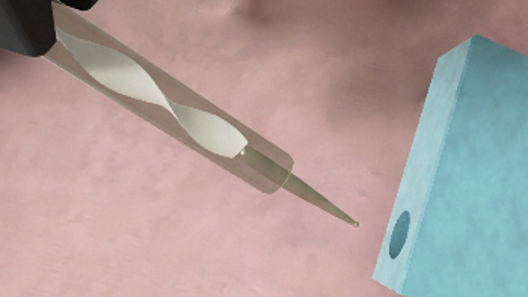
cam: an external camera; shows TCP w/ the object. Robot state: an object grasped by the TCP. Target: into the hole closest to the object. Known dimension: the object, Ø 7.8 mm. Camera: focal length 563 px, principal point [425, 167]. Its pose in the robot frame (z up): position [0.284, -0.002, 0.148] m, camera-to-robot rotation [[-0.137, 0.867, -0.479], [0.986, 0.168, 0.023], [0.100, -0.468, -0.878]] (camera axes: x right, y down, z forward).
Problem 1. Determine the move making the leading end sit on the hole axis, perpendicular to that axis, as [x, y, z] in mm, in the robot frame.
[-0.7, 0.0, 0.0]
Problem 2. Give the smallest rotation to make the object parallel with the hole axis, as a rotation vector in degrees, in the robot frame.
[15, 3, 9]
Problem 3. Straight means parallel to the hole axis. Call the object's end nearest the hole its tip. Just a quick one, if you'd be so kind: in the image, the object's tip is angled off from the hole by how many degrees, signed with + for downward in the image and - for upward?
+15°
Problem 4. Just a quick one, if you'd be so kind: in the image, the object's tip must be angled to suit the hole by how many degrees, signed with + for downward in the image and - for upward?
-15°
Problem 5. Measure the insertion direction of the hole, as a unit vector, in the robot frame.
[0.00, 0.94, -0.33]
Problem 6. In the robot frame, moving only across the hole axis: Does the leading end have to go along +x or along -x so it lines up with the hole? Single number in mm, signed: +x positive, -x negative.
-0.7
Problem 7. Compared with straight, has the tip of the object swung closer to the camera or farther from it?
farther
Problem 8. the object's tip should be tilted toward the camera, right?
yes
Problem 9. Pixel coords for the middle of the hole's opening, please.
[399, 234]
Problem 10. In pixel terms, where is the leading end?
[358, 226]
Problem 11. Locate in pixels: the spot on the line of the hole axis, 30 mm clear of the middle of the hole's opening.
[239, 186]
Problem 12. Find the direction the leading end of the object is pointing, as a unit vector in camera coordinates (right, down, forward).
[0.72, 0.54, 0.43]
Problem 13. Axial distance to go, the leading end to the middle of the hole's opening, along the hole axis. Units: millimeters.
8.1 mm
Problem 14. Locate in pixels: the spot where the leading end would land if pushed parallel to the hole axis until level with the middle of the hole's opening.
[398, 238]
